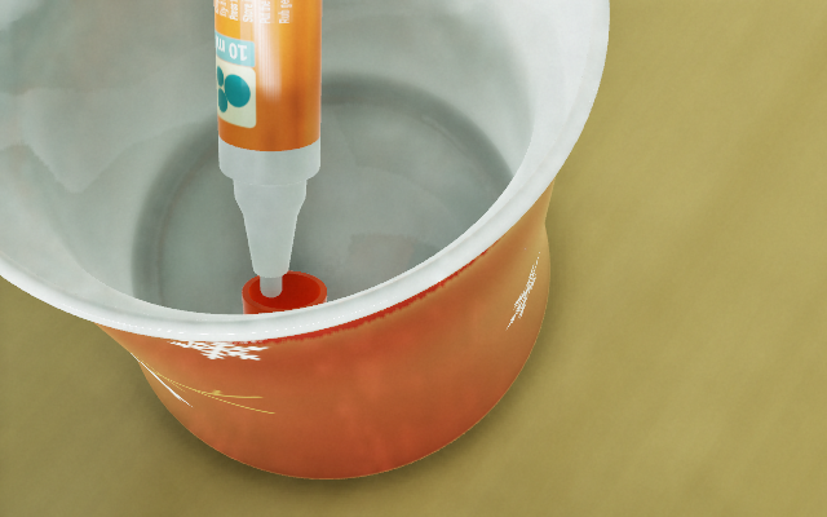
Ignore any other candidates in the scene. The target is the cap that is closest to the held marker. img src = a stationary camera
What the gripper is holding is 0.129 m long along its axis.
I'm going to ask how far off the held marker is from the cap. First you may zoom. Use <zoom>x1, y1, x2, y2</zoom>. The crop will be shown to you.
<zoom>160, 100, 400, 340</zoom>
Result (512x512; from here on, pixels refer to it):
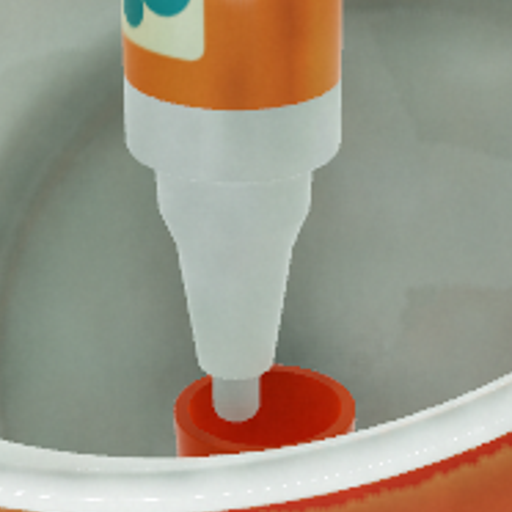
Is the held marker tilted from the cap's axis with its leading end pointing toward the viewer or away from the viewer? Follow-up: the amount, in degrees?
0°
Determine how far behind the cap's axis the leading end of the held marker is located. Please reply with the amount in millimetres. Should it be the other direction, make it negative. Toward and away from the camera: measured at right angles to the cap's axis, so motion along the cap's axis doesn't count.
-1.5
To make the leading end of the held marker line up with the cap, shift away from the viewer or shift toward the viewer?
away
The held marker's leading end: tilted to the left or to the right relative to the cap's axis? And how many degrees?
0°
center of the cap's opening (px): (265, 407)
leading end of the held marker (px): (236, 415)
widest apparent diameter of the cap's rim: 152 px
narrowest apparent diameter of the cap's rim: 74 px
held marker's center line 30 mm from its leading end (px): (233, 76)
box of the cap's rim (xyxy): [189, 371, 341, 445]
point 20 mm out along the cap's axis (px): (264, 188)
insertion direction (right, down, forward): [-0.06, 0.89, 0.46]
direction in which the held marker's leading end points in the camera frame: [-0.06, 0.89, 0.46]
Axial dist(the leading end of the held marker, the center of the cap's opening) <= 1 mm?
yes
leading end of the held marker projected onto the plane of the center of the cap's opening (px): (236, 416)
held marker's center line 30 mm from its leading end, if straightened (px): (232, 76)
